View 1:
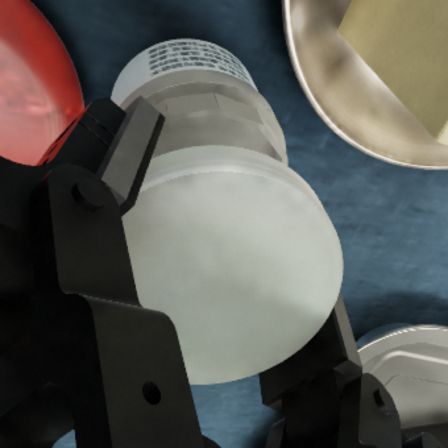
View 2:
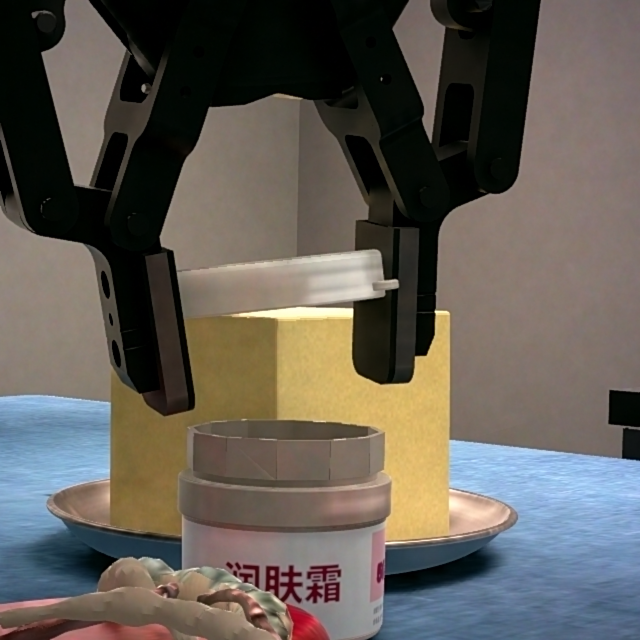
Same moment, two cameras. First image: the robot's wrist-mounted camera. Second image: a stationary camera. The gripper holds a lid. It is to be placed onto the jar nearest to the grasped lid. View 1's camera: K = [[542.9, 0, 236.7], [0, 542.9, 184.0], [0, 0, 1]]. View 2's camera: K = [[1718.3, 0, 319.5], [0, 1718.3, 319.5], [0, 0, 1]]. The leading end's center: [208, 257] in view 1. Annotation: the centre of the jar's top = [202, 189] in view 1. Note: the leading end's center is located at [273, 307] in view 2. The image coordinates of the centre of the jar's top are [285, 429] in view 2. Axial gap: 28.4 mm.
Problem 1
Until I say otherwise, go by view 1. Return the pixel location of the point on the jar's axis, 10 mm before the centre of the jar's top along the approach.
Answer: [207, 213]
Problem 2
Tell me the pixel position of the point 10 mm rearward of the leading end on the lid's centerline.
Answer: [213, 288]
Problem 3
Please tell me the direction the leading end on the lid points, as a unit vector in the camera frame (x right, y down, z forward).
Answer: [-0.14, -0.47, 0.87]
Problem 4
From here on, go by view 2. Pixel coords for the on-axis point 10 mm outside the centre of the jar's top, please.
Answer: [286, 386]
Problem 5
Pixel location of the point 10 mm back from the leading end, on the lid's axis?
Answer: [269, 265]
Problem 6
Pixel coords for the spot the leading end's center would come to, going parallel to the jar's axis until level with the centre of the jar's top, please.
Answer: [271, 429]
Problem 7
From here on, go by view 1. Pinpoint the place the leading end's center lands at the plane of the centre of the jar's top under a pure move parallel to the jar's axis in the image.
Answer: [193, 181]
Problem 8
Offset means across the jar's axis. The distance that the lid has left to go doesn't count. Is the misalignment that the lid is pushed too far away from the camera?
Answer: No
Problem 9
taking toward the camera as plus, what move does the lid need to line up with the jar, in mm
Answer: -3 mm
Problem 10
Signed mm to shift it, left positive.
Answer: -2 mm
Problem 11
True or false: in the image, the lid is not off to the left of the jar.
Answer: False
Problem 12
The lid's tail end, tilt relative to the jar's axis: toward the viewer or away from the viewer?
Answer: Toward
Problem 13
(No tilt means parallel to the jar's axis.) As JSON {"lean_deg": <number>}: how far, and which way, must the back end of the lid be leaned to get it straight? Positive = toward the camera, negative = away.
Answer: {"lean_deg": -7.2}
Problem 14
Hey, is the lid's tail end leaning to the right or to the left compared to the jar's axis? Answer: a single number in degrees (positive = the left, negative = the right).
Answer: 1.1
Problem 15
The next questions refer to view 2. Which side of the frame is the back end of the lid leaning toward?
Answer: Left
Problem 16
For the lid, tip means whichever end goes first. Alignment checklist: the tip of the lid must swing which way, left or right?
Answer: left
